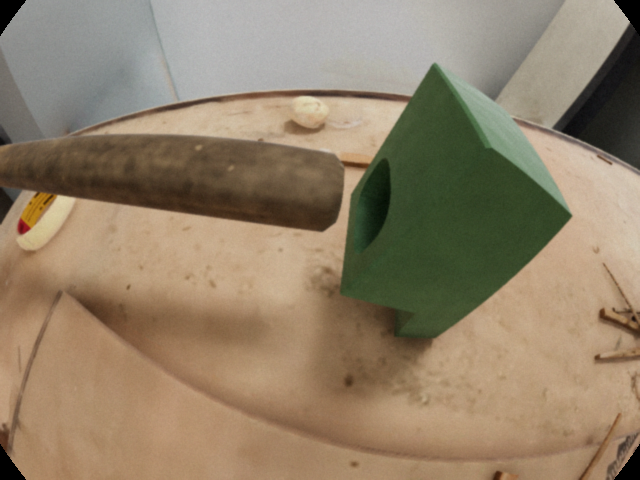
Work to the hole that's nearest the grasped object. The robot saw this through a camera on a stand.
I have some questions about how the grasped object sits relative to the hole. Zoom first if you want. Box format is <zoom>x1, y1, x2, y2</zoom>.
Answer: <zoom>80, 0, 450, 370</zoom>
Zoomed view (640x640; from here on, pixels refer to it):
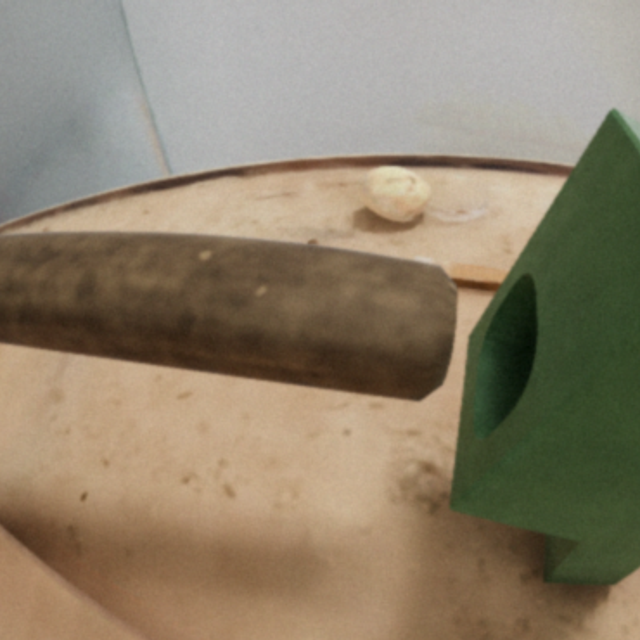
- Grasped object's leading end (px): (448, 334)
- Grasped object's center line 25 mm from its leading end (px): (305, 312)
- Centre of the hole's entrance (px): (503, 353)
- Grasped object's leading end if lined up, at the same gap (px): (449, 333)
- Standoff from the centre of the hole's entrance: 10.2 mm
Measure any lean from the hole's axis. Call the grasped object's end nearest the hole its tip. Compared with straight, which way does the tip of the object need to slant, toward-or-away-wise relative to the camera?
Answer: Away from the camera
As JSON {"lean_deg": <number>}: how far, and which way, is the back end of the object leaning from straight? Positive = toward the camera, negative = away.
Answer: {"lean_deg": -4}
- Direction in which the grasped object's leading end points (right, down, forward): [0.99, 0.15, 0.07]
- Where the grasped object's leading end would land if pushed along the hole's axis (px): (502, 354)
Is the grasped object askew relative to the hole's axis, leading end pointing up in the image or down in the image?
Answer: Up
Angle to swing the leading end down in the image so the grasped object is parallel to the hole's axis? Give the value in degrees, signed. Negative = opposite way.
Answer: 10
